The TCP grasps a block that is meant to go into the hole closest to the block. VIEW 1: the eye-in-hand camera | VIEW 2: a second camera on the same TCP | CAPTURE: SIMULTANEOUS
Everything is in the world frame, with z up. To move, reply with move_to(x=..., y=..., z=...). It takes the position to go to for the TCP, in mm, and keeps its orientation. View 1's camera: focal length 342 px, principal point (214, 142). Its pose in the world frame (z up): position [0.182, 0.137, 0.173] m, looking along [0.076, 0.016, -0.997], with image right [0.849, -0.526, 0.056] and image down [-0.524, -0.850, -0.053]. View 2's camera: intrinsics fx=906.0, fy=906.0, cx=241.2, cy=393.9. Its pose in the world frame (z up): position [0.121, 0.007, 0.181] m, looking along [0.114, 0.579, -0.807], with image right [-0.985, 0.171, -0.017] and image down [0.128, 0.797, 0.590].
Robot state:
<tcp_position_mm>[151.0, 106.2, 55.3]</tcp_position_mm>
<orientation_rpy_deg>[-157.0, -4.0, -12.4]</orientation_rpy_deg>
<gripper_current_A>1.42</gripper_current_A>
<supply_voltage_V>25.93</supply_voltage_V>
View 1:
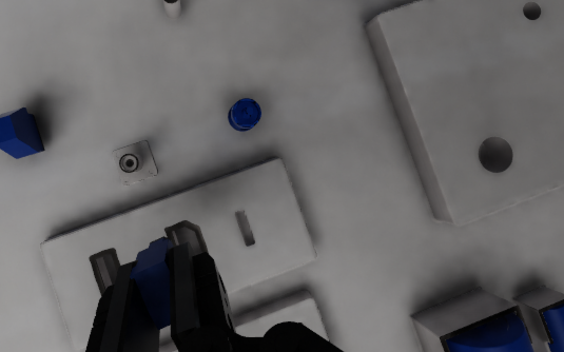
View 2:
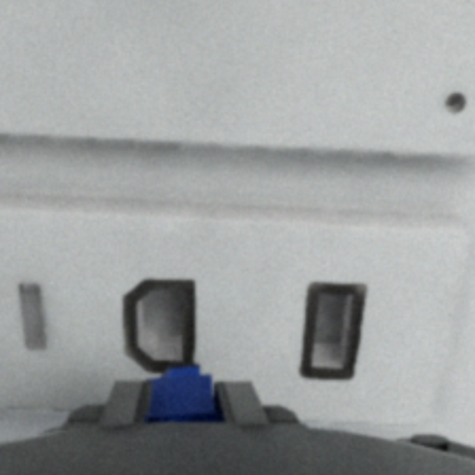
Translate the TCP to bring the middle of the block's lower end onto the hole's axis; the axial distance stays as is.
move_to(x=156.4, y=100.5, z=55.3)
